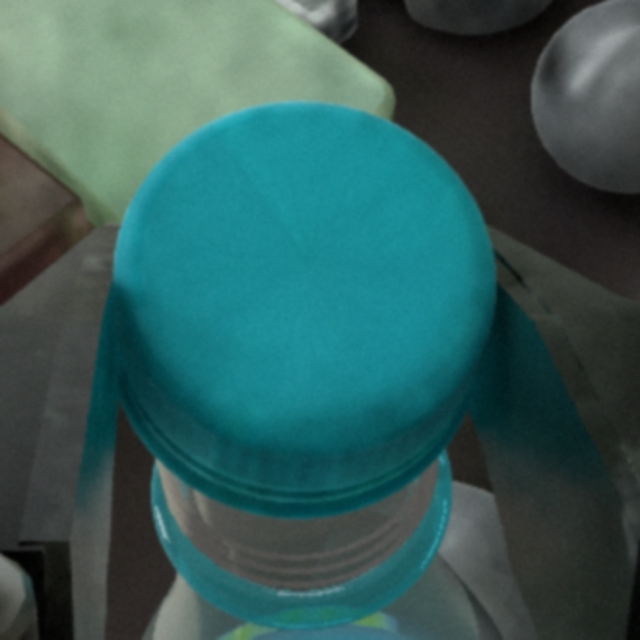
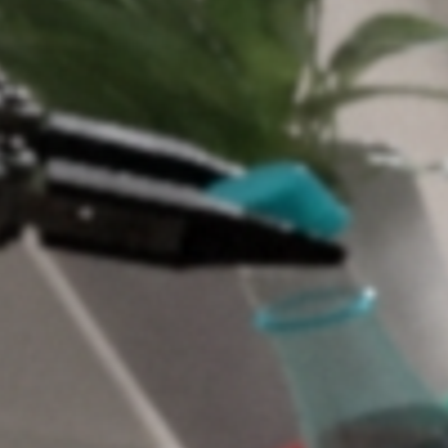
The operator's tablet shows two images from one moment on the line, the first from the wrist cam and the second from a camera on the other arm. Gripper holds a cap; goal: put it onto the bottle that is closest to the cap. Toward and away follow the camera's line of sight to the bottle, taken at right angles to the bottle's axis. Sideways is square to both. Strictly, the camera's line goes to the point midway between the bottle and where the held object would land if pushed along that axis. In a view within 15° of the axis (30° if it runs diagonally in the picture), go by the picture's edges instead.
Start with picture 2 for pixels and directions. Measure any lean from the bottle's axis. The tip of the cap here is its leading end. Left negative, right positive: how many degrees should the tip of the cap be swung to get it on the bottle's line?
-13°
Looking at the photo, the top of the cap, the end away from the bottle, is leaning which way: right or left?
left
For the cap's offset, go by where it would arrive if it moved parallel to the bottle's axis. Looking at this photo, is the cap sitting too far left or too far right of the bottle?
It's sitting too far right.
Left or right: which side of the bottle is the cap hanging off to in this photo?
right
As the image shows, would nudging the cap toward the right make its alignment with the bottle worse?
Yes
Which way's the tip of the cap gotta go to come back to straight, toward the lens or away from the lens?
Toward
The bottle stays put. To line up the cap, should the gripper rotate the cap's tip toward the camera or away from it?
Rotate the tip 4° toward the camera.
